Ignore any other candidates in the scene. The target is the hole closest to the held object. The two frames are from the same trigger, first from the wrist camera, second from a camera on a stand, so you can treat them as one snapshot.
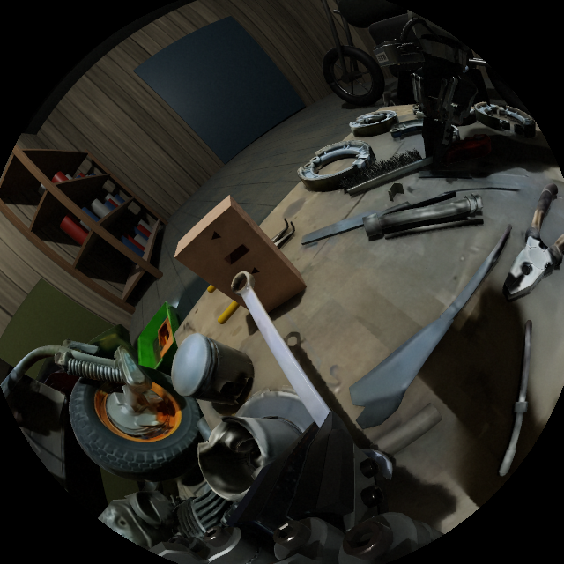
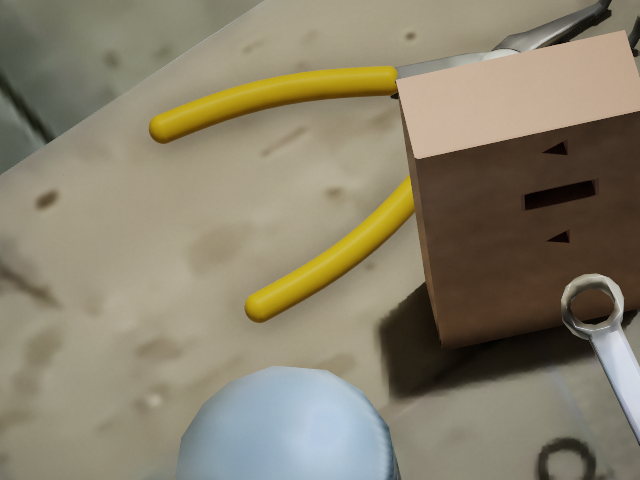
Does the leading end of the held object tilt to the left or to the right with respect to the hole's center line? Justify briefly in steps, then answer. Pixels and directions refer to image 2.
Leading end at [579, 279]
30 mm back along its center line: [627, 379]
If it were straight, that would be at [607, 380]
The difference has a component of 19.4 px to the right
At about 3.92 px/mm, that's 19.4 / 3.92 = 4.9 mm
Its tail end leans asin(4.9 / 30) = 9° that way, so its leading end points to the left
Answer: Left

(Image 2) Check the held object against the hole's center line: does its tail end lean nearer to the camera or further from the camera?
Further

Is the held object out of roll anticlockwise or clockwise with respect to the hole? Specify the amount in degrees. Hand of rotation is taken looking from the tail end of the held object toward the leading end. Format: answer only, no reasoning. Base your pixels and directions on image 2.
Anticlockwise, 3°

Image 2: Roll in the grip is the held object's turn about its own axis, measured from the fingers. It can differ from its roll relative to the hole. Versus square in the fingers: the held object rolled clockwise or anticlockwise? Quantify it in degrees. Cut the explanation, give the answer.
Anticlockwise, 1°
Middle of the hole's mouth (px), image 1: [236, 254]
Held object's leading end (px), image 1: [238, 276]
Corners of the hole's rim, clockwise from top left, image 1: [224, 258], [242, 243], [249, 250], [231, 264]
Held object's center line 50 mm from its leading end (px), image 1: [269, 331]
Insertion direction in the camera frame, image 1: [-0.25, -0.66, 0.71]
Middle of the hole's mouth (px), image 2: [560, 195]
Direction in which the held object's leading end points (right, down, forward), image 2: [-0.37, -0.85, 0.37]
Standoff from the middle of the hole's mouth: 26.1 mm
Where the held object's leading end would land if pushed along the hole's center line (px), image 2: [556, 196]
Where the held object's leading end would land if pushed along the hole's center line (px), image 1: [235, 255]

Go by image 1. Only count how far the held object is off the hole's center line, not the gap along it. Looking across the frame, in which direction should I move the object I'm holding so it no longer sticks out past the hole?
To the right.

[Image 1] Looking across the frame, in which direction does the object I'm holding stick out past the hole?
To the left.

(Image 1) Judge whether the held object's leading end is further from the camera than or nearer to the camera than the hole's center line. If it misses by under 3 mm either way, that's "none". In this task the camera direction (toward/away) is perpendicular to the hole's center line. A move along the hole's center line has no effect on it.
none

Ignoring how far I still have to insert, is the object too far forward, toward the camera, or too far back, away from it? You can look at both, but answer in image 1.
It's too far back.
